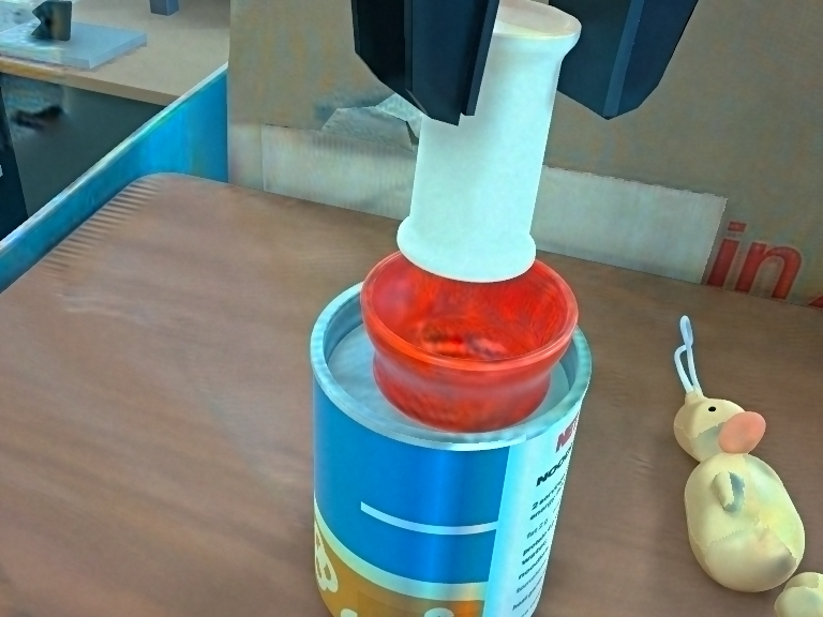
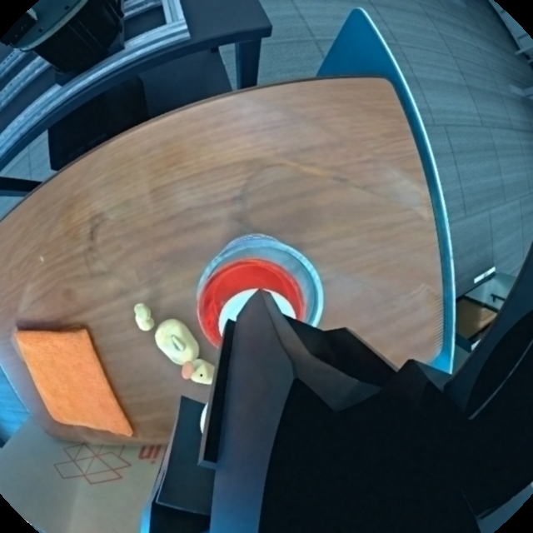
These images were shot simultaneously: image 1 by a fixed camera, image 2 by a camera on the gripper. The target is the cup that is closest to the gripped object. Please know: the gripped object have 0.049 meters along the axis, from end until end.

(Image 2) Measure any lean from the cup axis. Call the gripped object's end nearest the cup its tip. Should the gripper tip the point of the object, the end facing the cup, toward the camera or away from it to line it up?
Away from it

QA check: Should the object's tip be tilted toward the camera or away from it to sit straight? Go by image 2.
The tip should be tilted 5° away from the camera.

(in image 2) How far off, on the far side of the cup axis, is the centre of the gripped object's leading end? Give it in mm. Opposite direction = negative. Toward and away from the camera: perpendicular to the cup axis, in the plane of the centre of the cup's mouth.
-0.6

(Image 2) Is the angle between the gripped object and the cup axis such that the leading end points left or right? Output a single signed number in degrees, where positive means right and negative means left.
0

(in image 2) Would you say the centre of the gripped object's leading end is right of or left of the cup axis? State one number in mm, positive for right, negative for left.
1.9

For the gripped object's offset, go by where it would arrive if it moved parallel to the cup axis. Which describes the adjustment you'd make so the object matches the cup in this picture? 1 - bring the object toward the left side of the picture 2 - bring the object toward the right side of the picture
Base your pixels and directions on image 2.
1
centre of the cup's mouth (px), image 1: (469, 296)
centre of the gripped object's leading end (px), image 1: (465, 248)
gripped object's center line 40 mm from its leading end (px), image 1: (494, 61)
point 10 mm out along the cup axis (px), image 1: (473, 257)
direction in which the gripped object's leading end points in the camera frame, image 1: [-0.11, 0.85, 0.52]
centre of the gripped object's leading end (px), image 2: (257, 323)
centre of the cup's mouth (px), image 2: (251, 313)
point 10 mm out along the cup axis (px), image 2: (252, 323)
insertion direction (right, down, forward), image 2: [-0.08, -0.18, 0.98]
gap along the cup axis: 11.9 mm
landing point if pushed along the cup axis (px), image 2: (256, 312)
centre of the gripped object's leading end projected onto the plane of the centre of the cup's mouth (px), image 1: (460, 294)

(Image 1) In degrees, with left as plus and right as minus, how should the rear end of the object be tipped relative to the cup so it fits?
+3°

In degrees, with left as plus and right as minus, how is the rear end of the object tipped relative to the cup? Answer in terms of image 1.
-3°
